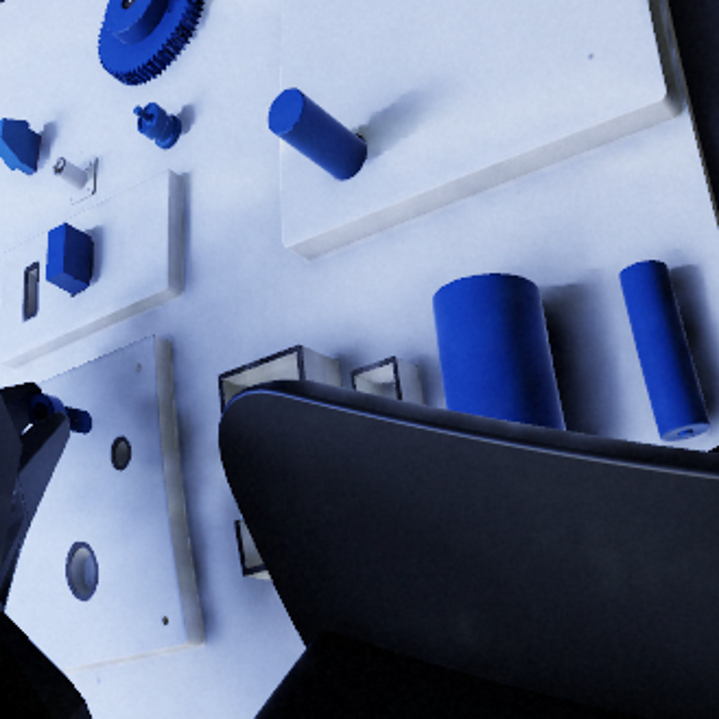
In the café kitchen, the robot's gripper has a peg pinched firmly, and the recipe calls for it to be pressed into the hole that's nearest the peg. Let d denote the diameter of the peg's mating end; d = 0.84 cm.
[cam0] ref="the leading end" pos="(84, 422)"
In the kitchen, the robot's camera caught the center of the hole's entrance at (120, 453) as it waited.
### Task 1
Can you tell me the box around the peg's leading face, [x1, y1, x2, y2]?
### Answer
[76, 410, 92, 434]
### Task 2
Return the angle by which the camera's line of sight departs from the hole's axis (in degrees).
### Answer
51
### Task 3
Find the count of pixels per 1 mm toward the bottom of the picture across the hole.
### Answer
2.8
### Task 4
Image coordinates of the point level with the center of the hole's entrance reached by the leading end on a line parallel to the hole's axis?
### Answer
(113, 432)
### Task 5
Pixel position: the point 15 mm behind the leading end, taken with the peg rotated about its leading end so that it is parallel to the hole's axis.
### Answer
(54, 411)
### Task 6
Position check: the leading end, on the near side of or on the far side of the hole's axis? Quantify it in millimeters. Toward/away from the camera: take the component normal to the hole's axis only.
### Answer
6.3 mm to the far side
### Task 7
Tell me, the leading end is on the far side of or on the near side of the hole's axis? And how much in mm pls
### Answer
6.3 mm to the far side
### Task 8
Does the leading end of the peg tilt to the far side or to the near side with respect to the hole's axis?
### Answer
Far side
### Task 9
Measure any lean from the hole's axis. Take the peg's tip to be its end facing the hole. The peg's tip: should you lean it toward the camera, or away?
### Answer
toward
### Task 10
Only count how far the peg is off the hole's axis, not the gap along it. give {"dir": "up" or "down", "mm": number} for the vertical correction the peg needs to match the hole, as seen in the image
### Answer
{"dir": "down", "mm": 6.7}
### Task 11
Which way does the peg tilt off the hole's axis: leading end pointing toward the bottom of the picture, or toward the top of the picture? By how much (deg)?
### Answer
4 degrees up
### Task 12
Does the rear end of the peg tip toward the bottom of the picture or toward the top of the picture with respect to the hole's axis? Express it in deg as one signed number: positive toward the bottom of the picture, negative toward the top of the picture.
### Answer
4
